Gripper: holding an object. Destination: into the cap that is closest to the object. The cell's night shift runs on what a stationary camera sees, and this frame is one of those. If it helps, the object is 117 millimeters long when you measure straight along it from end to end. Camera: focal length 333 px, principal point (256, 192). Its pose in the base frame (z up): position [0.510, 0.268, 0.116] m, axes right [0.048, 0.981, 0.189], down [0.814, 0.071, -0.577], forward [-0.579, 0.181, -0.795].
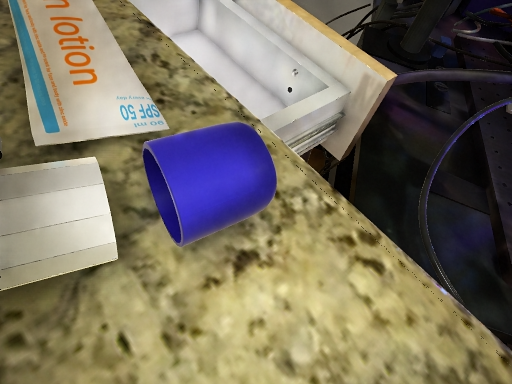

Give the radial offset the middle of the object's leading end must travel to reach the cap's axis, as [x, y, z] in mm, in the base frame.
[-0.1, 0.0, -3.4]

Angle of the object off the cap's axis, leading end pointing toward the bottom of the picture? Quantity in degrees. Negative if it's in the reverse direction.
7

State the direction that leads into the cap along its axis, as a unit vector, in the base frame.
[-0.46, 0.89, 0.01]

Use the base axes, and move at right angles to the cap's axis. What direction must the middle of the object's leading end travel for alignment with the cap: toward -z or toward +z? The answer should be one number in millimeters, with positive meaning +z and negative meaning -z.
-3.4

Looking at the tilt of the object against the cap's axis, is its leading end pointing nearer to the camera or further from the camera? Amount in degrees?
further, 2°

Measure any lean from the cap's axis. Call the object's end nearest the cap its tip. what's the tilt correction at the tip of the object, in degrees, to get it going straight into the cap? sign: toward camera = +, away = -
+2°

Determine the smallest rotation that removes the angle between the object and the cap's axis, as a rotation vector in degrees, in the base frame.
[5, 3, 5]

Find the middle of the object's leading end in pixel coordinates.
(106, 209)

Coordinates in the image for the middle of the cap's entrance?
(161, 196)

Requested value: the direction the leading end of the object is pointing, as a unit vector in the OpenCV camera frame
[0.87, -0.20, 0.46]

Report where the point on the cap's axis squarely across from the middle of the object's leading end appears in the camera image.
(108, 214)

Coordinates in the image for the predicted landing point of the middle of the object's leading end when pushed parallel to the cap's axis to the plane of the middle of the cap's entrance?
(161, 191)

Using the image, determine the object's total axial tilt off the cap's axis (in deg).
7°
